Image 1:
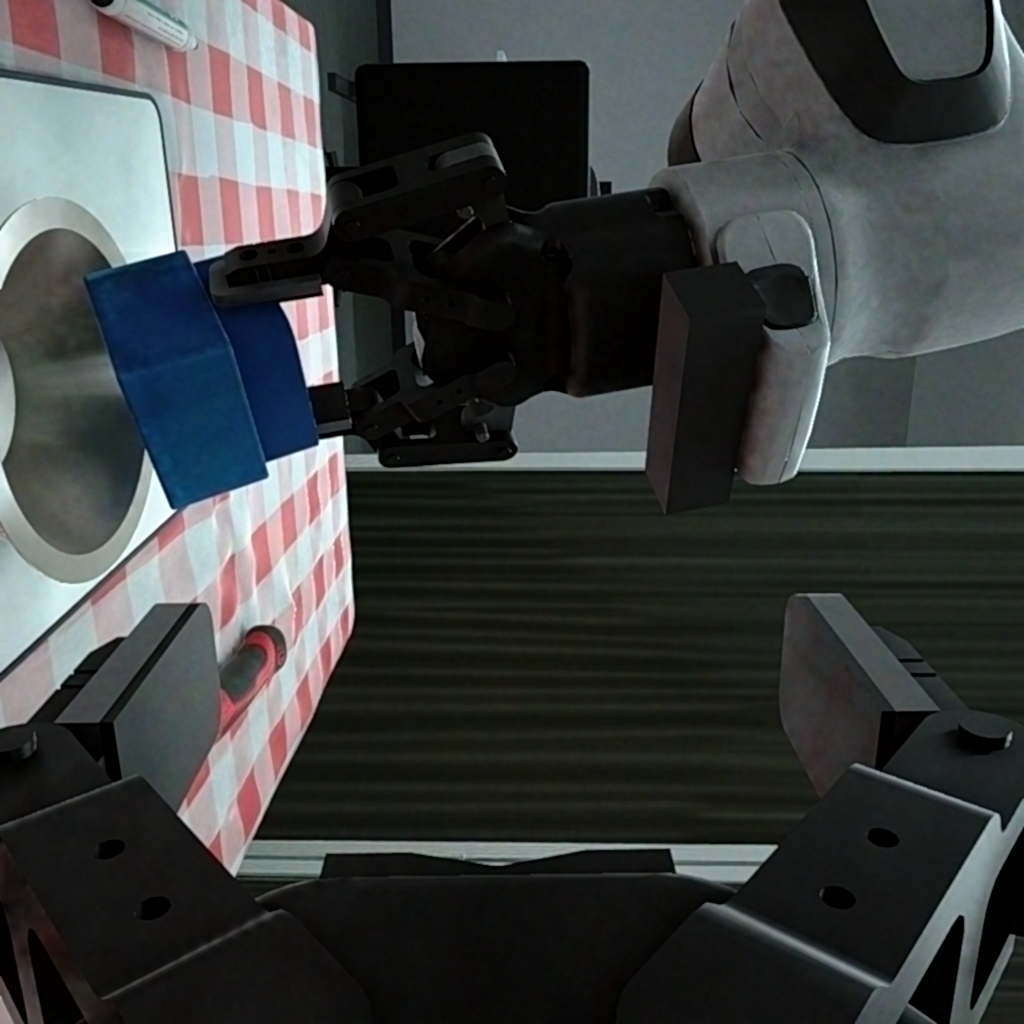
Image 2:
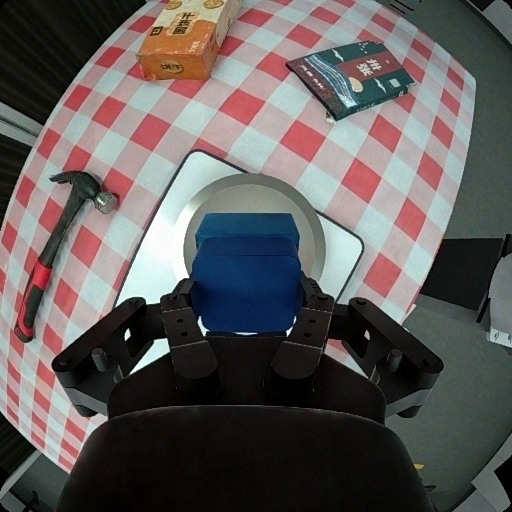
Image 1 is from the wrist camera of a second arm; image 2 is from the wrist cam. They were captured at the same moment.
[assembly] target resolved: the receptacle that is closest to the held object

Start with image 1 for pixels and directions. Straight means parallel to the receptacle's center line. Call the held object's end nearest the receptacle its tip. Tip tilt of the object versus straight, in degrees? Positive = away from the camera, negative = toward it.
-22°
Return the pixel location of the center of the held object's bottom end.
(127, 395)
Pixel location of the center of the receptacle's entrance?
(81, 394)
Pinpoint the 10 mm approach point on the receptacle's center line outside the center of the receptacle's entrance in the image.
(108, 394)
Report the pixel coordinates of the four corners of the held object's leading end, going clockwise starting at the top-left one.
(81, 274), (136, 408), (172, 513), (115, 378)
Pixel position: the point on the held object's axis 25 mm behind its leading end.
(195, 374)
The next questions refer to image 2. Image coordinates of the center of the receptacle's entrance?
(248, 250)
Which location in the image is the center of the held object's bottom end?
(248, 250)
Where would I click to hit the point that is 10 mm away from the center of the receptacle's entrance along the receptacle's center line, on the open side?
(248, 250)
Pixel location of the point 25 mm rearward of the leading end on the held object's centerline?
(248, 267)
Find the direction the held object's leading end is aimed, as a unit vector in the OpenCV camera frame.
[-0.01, -0.51, 0.86]
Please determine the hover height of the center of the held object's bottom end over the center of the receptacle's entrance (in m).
0.017
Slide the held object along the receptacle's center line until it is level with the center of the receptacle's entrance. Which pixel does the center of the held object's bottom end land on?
(248, 249)
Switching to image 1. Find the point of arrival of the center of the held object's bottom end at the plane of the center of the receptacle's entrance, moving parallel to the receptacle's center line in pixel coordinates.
(80, 395)
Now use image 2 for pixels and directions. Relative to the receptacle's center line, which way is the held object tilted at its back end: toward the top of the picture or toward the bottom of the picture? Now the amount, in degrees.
28 degrees down
